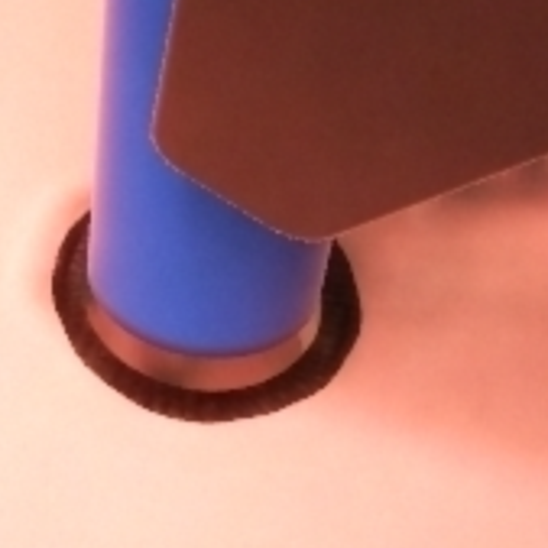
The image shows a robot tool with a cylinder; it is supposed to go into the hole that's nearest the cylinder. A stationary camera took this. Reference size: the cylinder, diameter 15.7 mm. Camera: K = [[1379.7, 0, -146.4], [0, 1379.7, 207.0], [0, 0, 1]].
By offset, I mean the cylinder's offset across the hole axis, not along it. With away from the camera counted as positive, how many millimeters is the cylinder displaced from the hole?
-2.0 mm

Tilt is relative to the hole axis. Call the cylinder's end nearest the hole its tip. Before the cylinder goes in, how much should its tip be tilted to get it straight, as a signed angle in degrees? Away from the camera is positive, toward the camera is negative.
+10°
